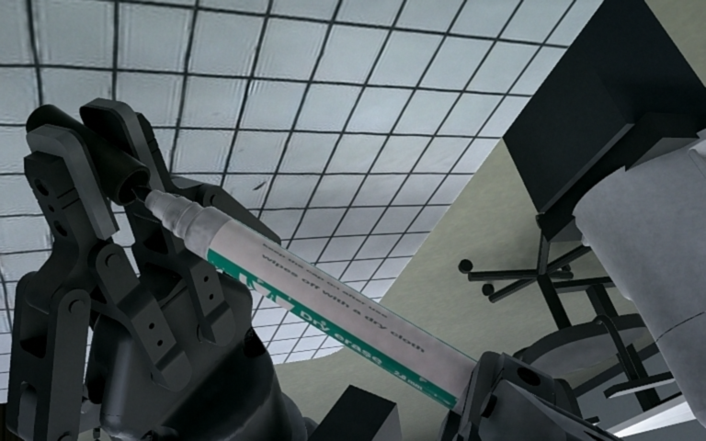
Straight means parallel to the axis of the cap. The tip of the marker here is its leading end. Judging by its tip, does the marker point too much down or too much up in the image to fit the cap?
down
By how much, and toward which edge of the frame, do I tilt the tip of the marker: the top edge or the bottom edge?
4° toward the top edge
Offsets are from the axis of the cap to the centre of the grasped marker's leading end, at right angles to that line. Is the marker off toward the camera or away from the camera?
toward the camera
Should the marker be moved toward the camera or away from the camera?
away from the camera
